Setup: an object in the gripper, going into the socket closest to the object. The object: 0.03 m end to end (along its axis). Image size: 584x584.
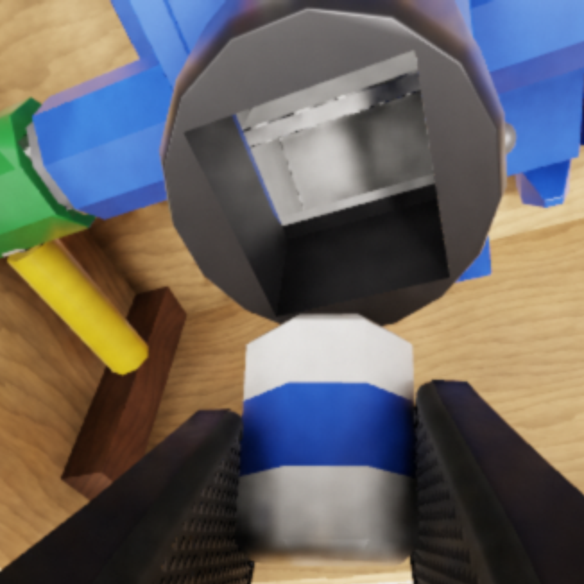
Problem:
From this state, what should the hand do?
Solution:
Swing the object's rear end 3° to the left and 20° nearer to the camera, pivoting on its leading end. Shift the object 14 mm nearer to the camera. Then guide it straight in.

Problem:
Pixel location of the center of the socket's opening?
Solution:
[330, 212]

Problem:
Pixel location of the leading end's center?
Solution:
[329, 346]

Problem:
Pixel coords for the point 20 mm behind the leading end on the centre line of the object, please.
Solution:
[328, 484]

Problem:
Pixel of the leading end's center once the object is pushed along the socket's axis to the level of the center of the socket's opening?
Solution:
[332, 293]
